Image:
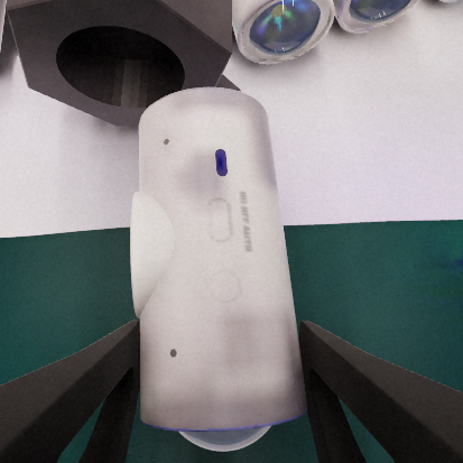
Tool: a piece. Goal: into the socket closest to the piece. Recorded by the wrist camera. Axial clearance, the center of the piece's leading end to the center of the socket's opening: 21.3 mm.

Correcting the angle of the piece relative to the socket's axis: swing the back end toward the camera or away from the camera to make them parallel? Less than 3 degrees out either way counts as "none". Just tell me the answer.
none

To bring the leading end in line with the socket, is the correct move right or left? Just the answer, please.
Left

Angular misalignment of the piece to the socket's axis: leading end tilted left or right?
Left

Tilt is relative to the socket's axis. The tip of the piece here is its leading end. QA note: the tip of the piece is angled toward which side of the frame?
Left
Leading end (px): [203, 124]
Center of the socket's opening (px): [122, 73]
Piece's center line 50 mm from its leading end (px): [212, 256]
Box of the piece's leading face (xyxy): [139, 85, 267, 153]
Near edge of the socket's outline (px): [117, 26]
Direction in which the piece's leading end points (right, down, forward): [-0.06, -0.94, 0.34]
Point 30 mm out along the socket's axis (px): [114, 142]
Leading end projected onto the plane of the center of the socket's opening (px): [204, 76]
